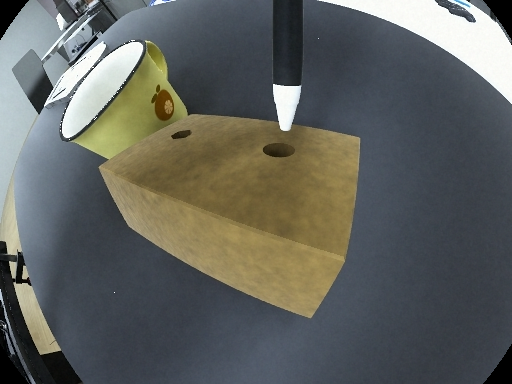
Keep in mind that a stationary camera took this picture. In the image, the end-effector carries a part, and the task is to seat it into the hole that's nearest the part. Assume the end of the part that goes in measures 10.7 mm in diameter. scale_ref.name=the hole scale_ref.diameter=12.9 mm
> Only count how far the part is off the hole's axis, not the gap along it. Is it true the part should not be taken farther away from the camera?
Yes

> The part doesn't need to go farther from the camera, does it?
No, it doesn't.

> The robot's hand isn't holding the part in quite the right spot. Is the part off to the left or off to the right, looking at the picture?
It's off to the right.

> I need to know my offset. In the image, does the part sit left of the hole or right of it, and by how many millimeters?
Right of it, 2.3 mm
